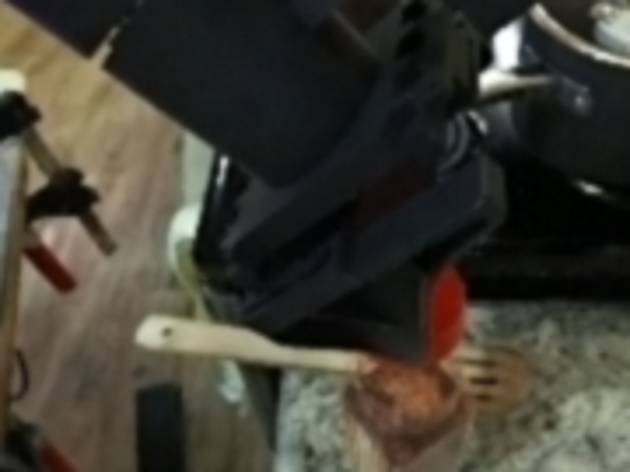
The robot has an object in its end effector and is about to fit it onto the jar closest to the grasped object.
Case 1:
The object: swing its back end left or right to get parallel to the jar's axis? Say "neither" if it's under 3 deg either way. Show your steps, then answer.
Bottom at [409, 321]
10 mm back along its center line: [407, 309]
If it were straight, that would be at [410, 309]
The difference has a component of 3.1 px left
At about 2.09 px/mm, that's 3.1 / 2.09 = 1.5 mm
Its back end leans asin(1.5 / 10) = 9° that way, so its bottom points right
Answer: Right

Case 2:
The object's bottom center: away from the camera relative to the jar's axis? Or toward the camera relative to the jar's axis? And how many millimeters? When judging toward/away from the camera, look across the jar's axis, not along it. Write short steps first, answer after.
Bottom at [409, 321], jar at [410, 362]
Gap along the axis ≈ 4.8 mm
Pushed straight on, it lands at [409, 327]
Its miss has a component of 35.9 px away from the camera
Scale that way ≈ 1.72 px/mm
Offset = 35.9 / 1.72 = 20.9 mm
Answer: Away, 20.9 mm

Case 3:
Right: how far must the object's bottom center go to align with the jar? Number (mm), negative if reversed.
1.5

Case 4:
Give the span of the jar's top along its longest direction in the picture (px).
107 px

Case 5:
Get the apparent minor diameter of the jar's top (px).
92 px

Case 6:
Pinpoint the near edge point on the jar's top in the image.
[407, 412]

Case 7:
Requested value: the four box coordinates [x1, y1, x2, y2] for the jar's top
[356, 319, 463, 411]

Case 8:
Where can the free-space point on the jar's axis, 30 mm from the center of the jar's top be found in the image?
[412, 327]
